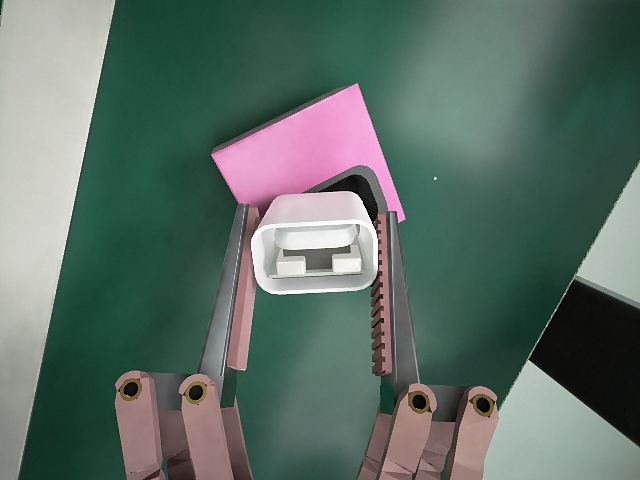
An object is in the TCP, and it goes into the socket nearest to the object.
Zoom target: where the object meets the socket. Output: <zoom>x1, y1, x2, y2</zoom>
<zoom>160, 70, 420, 330</zoom>
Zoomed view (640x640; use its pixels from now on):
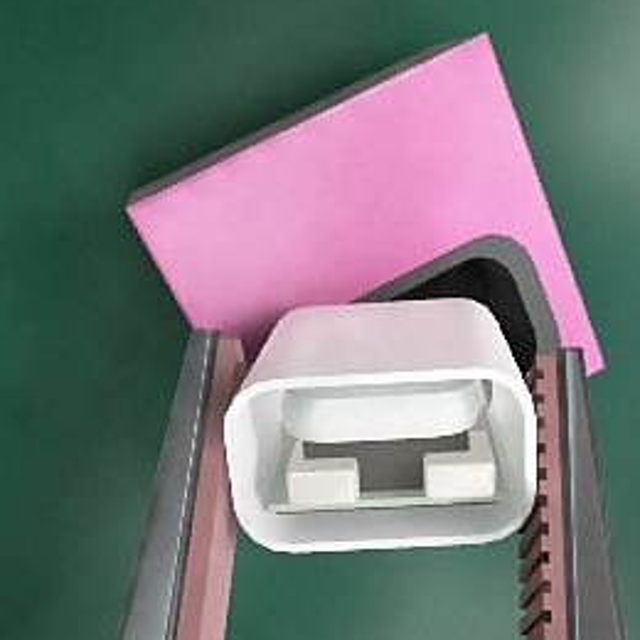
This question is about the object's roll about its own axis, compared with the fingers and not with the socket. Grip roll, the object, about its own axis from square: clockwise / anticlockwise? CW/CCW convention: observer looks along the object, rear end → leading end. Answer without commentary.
anticlockwise
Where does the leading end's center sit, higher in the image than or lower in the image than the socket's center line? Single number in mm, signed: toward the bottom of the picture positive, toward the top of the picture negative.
-0.8
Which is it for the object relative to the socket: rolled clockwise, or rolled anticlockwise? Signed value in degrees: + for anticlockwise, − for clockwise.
-21
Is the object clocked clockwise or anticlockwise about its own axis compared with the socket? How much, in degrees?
clockwise, 21°
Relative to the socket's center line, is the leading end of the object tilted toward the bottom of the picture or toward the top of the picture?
up
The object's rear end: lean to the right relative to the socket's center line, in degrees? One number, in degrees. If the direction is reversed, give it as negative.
-15
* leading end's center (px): (386, 367)
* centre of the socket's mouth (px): (427, 357)
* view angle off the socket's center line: 22°
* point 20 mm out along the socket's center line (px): (459, 384)
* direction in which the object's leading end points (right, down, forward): [0.01, -0.36, 0.93]
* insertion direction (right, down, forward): [-0.25, -0.32, 0.91]
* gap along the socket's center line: 7.9 mm
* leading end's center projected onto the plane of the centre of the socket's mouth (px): (377, 357)
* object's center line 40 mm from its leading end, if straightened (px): (452, 437)
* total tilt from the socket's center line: 15°
